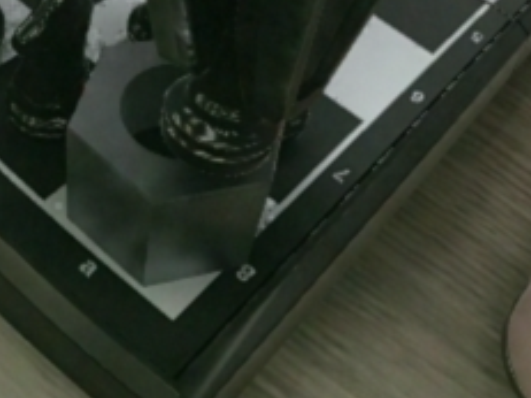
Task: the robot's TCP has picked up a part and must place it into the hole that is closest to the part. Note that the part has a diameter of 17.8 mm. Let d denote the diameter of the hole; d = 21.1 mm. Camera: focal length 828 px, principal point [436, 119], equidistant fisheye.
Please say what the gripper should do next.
Tilt the part's top 5° left and 10° toward the camera, pivoting on its bottom. Move the part 5.8 mm left and 10.4 mm away from the camera. Then guide it straight in.
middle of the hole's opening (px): [182, 109]
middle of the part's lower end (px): [215, 136]
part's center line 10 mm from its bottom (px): [232, 85]
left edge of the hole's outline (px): [120, 96]
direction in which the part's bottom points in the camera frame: [-0.40, 0.75, 0.53]
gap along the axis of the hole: 6.9 mm
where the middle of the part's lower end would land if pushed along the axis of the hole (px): [208, 165]
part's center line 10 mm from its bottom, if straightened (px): [225, 91]
